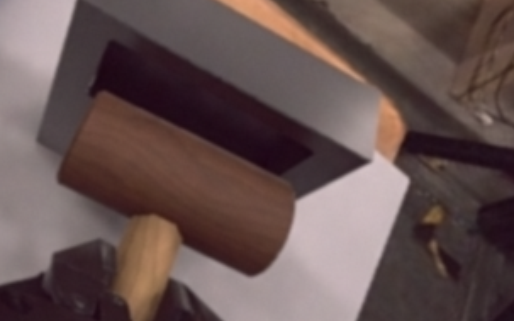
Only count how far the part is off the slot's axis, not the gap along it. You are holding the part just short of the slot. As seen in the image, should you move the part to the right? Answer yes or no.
No
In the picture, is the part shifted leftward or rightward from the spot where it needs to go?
It's shifted rightward.
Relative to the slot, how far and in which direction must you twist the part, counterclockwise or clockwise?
Twist it 2° clockwise.
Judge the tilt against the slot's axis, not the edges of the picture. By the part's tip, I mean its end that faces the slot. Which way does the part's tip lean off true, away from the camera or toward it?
Toward
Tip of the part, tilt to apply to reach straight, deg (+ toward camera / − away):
-9°
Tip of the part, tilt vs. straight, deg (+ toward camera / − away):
9°
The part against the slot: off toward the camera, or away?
away
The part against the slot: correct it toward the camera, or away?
toward the camera
